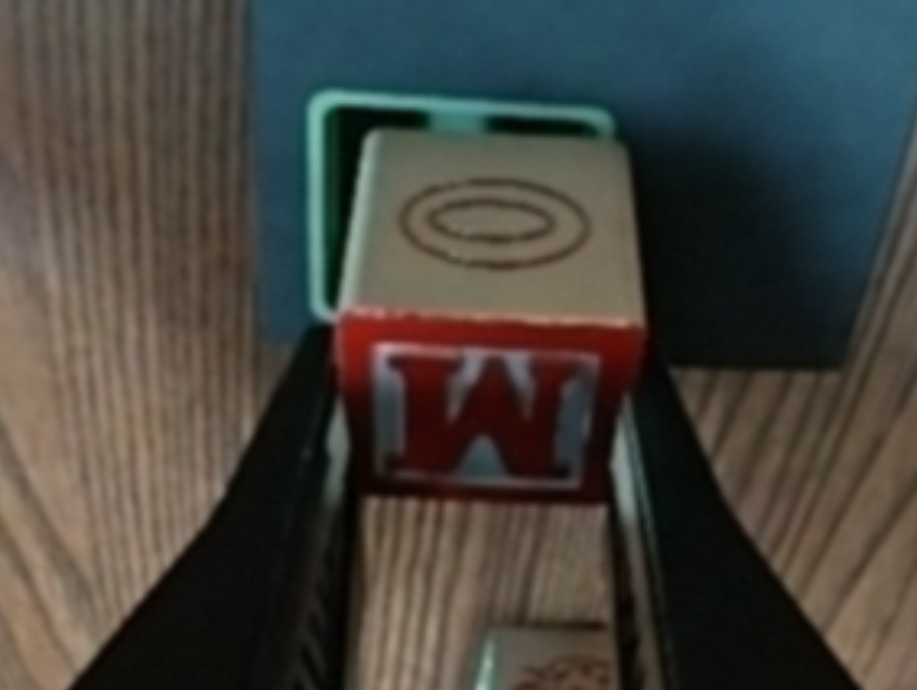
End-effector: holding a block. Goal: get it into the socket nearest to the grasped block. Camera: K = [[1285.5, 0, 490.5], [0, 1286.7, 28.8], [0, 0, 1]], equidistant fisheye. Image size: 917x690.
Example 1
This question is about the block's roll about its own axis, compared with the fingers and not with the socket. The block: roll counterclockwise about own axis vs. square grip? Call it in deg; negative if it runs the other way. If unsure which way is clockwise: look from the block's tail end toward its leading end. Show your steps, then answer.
Across its leading end, its midline runs from [367, 222] to [616, 234]
Square in the fingers, that would run from [367, 230] to [616, 227]
So it's rolled about 4° clockwise
Answer: -4
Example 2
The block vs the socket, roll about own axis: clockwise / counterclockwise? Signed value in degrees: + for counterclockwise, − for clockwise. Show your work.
Across its leading end, its midline runs from [367, 222] to [616, 234]
Matched to the socket, that would run from [367, 220] to [615, 236]
So it's rolled about 1° counterclockwise
Answer: 1
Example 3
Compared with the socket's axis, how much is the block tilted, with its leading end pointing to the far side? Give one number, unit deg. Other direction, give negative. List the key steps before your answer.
If it were straight, the block would be seen about 38° from end-on
It's seen about 42° from end-on
Its tail end leans 42 - 38 = 4° to the far side, so its leading end points to the near side
Answer: -4
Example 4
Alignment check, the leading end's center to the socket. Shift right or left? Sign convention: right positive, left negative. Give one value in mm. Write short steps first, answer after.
Leading end at [491, 229], socket at [454, 222]
Gap along the axis ≈ 1.2 mm
Pushed straight in, it lands at [492, 223]
Its miss has a component of 37.5 px right
Scale that way ≈ 8.24 px/mm
Offset = 37.5 / 8.24 = 4.6 mm
Answer: -4.6
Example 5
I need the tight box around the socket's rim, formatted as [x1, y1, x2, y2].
[321, 102, 602, 327]
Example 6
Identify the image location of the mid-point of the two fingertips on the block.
[482, 366]
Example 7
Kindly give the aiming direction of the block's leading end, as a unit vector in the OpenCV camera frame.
[0.02, -0.54, 0.84]
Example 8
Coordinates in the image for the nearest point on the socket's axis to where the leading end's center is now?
[454, 228]
